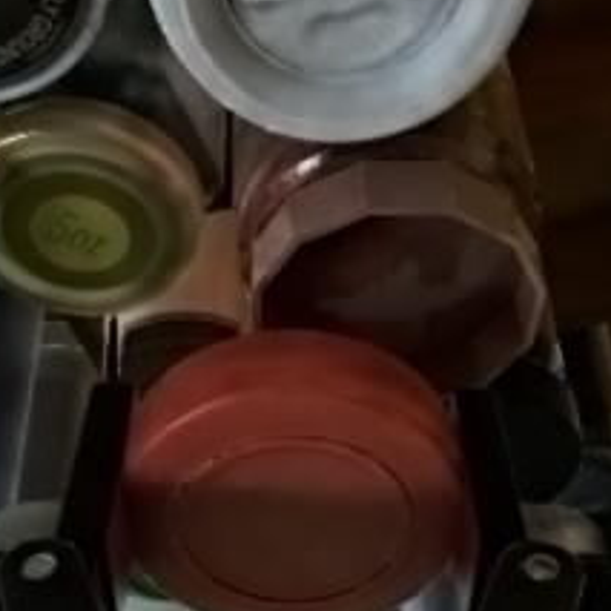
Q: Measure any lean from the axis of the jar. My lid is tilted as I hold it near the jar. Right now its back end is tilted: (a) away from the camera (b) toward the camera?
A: b
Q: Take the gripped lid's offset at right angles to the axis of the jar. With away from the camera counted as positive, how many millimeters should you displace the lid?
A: -14.3 mm
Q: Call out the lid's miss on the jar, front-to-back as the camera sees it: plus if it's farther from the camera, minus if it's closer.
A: +14.3 mm
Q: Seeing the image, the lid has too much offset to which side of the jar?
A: The left
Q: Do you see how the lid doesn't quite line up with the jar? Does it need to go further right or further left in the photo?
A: It needs to go further right.
